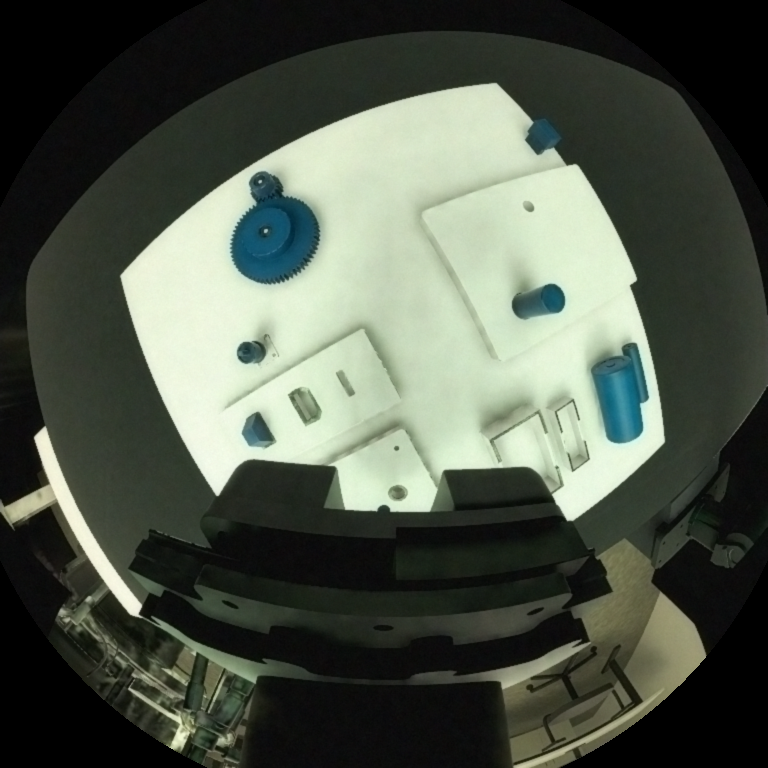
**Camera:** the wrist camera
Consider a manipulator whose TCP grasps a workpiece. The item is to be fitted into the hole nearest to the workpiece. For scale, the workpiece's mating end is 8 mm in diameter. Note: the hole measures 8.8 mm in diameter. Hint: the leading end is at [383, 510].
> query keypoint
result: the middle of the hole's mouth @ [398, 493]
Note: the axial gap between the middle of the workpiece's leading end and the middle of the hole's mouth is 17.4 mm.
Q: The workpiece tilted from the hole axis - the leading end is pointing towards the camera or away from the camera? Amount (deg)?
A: Can't tell exactly from this view: probably between 14° towards and 27° away. I'd look again from closer, or from another side.

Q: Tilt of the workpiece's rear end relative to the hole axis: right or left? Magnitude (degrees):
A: Hard to tell from this view: somewhere between 11° left and 31° right. A closer look or another angle would help.

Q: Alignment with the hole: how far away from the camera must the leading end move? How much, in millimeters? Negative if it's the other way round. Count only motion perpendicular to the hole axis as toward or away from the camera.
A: -2.2
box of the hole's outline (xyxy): [391, 487, 404, 498]
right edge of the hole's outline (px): [404, 492]
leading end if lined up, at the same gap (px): [399, 506]
